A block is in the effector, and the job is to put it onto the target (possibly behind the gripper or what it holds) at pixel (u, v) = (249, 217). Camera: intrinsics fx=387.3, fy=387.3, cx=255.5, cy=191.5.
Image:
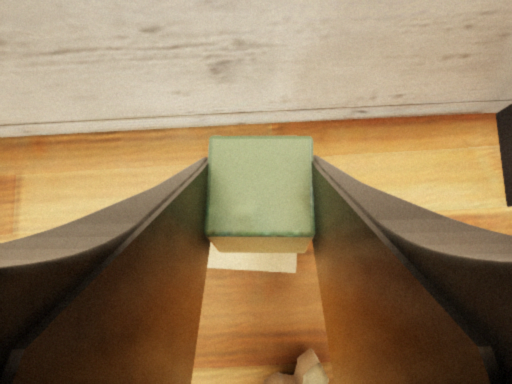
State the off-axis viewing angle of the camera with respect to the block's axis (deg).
14°

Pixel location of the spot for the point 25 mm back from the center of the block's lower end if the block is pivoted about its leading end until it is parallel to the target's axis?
(261, 199)

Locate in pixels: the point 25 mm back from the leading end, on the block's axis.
(261, 188)

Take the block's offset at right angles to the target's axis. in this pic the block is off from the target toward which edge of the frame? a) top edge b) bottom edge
b

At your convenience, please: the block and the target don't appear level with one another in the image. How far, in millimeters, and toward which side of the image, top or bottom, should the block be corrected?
Toward the top, 1 mm

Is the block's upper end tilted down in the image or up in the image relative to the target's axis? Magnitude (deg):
Up, 7°

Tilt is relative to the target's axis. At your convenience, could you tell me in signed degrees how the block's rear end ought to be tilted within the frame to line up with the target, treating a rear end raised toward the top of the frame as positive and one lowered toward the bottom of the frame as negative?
-7°

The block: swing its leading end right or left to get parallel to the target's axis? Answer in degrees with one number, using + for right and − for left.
-1

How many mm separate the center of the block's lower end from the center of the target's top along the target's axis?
Unclear from nearly end-on: probably 19 to 36 mm. A look from the side would help.

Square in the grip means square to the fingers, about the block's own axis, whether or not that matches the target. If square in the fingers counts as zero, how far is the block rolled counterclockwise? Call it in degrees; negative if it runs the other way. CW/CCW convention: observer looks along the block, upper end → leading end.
-1

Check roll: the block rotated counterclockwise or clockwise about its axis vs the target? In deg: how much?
Counterclockwise, 2°

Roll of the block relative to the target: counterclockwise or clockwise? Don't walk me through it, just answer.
Counterclockwise

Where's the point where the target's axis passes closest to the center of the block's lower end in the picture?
(245, 207)

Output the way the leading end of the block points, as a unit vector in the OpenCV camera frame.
[0.03, 0.29, 0.96]

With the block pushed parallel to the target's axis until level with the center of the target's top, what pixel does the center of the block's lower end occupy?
(262, 220)

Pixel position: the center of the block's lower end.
(262, 210)
